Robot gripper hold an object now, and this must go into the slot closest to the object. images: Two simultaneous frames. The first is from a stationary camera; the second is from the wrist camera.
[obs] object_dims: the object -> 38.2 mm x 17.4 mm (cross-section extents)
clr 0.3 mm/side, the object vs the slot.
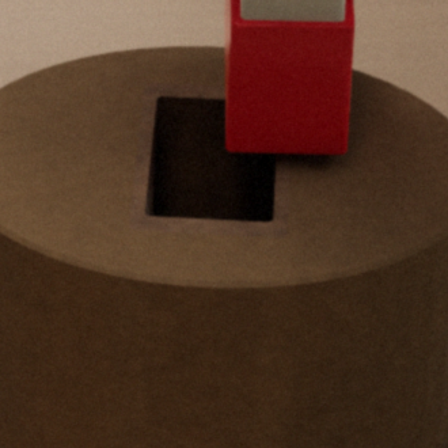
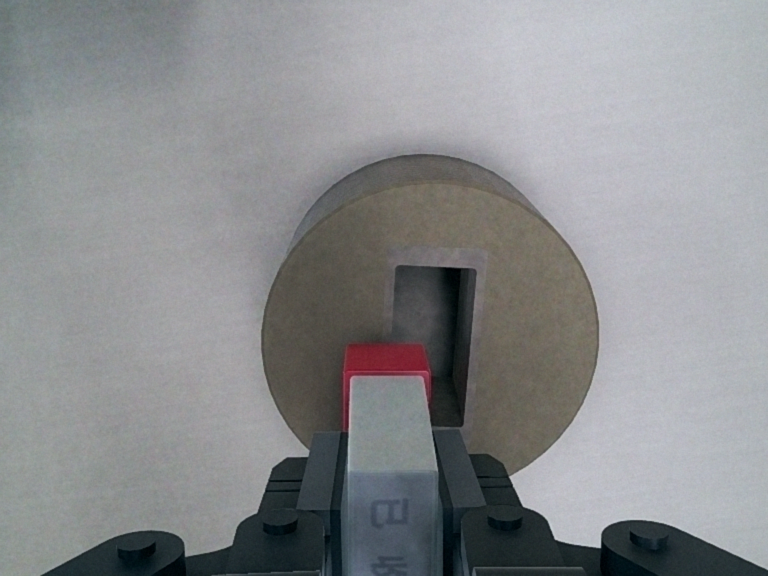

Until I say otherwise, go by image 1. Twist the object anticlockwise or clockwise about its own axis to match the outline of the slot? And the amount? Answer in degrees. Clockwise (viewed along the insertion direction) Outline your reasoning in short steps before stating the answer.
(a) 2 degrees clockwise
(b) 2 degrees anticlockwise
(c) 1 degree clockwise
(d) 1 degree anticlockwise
Across its leading end, its midline runs from (224, 81) to (343, 84)
Matched to the slot, that would run from (224, 80) to (343, 85)
So it's rolled about 2° anticlockwise
Answer: a
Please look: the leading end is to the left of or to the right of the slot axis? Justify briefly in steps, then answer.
Leading end at (284, 82), slot at (213, 157)
Gap along the axis ≈ 4.1 mm
Pushed straight in, it lands at (282, 108)
Its miss has a component of 66.7 px to the right
Scale that way ≈ 6.87 px/mm
Offset = 66.7 / 6.87 = 9.7 mm
Answer: right
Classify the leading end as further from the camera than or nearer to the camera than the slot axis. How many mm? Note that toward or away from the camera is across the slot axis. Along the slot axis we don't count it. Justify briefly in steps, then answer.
Image 1: leading end at (284, 82), slot at (213, 157)
Image 2: leading end at (384, 424), slot at (430, 348)
Let g be the gap along the axis, d the offset away from image 1's camera, and s the offset to the right in image 1
s ≈ 9.7 mm
In image 1 it looks 11.4 mm out along the axis: 0.9 g + 0.45 d = 11.4
In image 2 it looks 15.3 mm out along the axis: 0.37 g + 0.91 d - 0.2 s = 15.3
Solving: g = 4.0 mm, d = 17.3 mm
Answer: further, 17.3 mm
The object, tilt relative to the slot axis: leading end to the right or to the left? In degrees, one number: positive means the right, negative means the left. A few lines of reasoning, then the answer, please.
Leading end at (284, 82)
10 mm back along its center line: (287, 24)
If it were straight, that would be at (287, 20)
The difference has a component of 0.4 px to the left
At about 6.88 px/mm, that's 0.4 / 6.88 = 0.1 mm
Its rear end leans asin(0.1 / 10) = 1° that way, so its leading end points to the right
Answer: 1
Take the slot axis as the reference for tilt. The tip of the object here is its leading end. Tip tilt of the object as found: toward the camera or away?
As found, the tip is tilted 7° away from the camera.
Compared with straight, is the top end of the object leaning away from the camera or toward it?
Toward
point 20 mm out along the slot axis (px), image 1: (219, 31)
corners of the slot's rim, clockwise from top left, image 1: (157, 96), (278, 102), (273, 222), (144, 215)
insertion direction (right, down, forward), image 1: [-0.01, 0.88, 0.48]
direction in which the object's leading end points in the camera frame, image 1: [0.00, 0.81, 0.59]
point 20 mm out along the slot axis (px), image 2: (436, 384)
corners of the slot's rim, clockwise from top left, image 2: (395, 264), (477, 268), (463, 427), (386, 424)
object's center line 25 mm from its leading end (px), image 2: (386, 467)
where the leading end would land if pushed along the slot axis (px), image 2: (384, 416)
